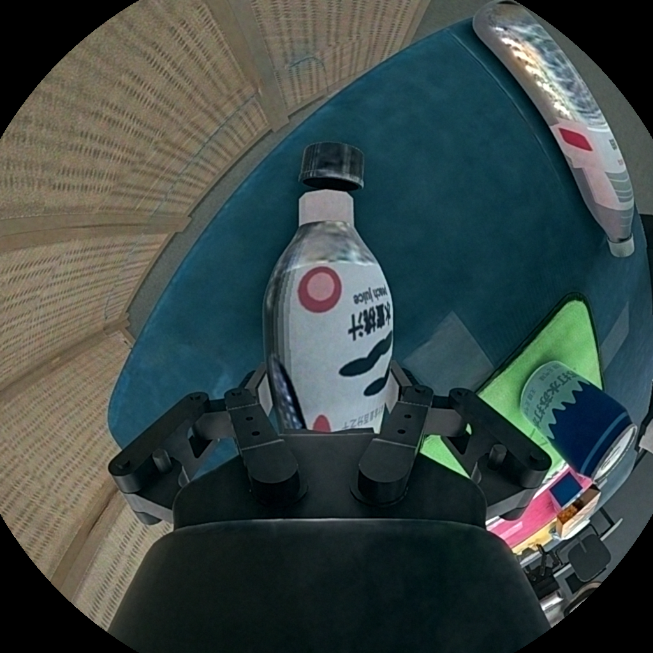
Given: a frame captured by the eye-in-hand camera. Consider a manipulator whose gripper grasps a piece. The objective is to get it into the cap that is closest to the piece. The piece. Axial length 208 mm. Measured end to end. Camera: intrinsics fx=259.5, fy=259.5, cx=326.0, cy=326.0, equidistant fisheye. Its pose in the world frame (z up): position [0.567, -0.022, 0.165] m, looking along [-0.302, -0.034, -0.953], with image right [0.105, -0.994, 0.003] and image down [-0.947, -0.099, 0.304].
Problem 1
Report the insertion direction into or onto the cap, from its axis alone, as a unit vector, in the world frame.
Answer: [1.00, 0.00, 0.00]

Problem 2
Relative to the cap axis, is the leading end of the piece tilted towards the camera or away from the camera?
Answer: Away

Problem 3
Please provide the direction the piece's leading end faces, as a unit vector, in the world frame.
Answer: [0.98, 0.12, -0.13]

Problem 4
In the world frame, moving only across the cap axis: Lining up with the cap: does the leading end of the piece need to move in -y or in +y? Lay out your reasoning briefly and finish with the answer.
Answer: Move right ≈ 1.6 mm, along [0.00, -1.00, -0.01]
Move away from the camera ≈ -1.5 mm, along [0.00, 0.01, -1.00]
y: 1.6 × -1.0 + -1.5 × 0.01 = -1.6 mm
So: -y

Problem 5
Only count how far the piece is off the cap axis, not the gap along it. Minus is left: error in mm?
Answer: -1.6 mm

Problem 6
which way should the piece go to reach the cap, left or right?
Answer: right

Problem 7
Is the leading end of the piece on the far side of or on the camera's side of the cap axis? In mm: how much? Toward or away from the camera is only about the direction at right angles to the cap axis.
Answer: Unclear from this view: probably between 3.0 mm to the camera's side and 7.0 mm to the far side. A closer look or another angle would help.

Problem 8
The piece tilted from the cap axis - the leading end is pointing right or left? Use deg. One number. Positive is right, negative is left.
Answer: -7

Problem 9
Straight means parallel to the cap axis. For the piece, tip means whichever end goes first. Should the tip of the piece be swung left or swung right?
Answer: It should be swung right.
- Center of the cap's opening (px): [330, 184]
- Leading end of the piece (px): [326, 198]
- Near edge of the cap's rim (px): [331, 177]
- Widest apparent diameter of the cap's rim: 57 px
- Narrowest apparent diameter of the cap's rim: 13 px
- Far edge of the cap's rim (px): [329, 190]
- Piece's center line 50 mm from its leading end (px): [327, 292]
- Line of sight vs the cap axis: 76°
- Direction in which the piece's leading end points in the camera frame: [-0.02, -0.98, -0.18]
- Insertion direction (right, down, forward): [0.11, -0.95, -0.30]
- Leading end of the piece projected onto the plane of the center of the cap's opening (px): [327, 184]
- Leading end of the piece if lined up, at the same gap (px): [329, 198]
